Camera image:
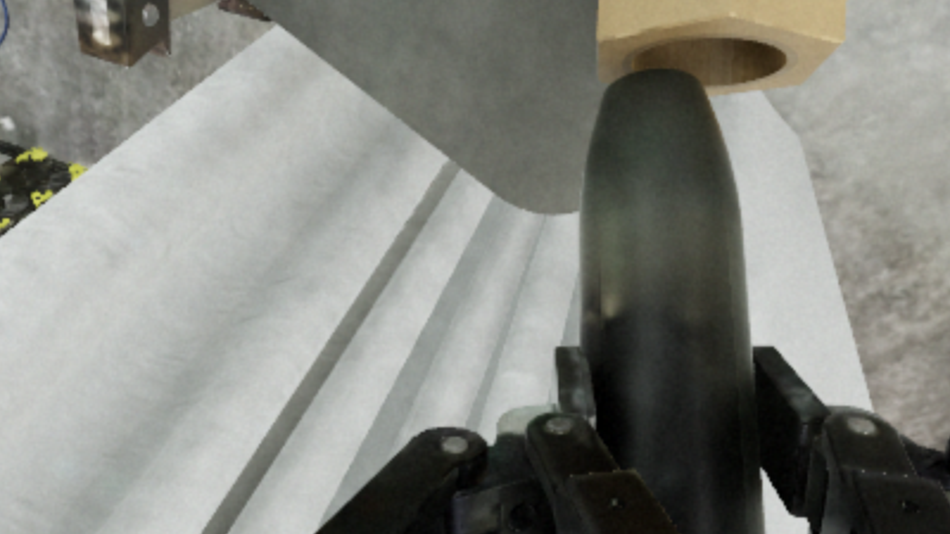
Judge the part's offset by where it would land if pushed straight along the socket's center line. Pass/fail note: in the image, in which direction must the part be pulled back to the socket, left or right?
Right

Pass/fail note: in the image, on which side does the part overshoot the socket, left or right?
Left

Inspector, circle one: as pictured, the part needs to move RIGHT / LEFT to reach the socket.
Right

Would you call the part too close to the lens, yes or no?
No

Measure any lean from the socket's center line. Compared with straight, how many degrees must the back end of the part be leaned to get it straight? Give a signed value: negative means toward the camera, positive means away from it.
+12°

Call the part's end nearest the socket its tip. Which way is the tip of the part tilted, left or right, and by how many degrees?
Left, 6 degrees

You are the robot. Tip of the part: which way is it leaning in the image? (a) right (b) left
b
